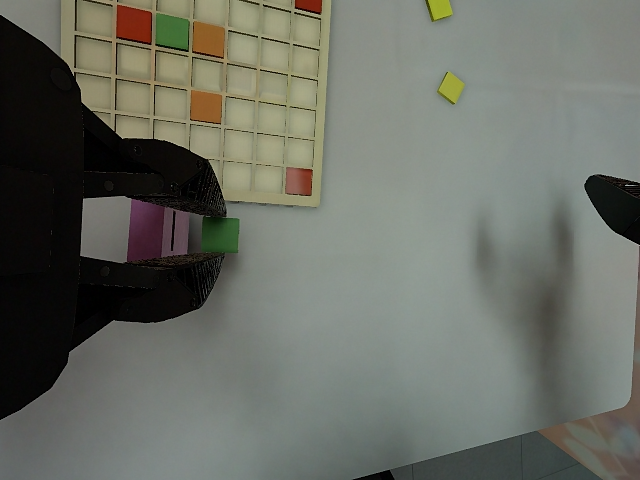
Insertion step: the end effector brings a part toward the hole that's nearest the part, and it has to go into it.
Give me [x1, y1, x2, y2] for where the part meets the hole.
[110, 170, 230, 290]
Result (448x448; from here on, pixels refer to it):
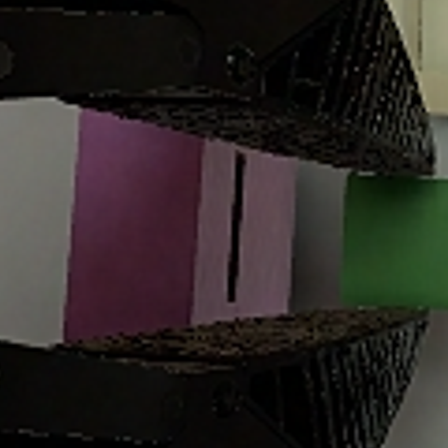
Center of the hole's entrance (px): [236, 227]
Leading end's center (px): [345, 238]
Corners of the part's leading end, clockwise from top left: [345, 172], [350, 173], [344, 303], [339, 304]
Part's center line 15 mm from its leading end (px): [426, 243]
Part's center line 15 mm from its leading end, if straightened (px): [427, 242]
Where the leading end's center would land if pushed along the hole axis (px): [218, 233]
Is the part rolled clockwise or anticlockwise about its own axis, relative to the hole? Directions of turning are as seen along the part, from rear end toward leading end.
Anticlockwise
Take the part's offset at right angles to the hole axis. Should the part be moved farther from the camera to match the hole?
Yes
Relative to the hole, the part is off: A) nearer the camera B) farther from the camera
A
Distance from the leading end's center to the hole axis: 11.3 mm
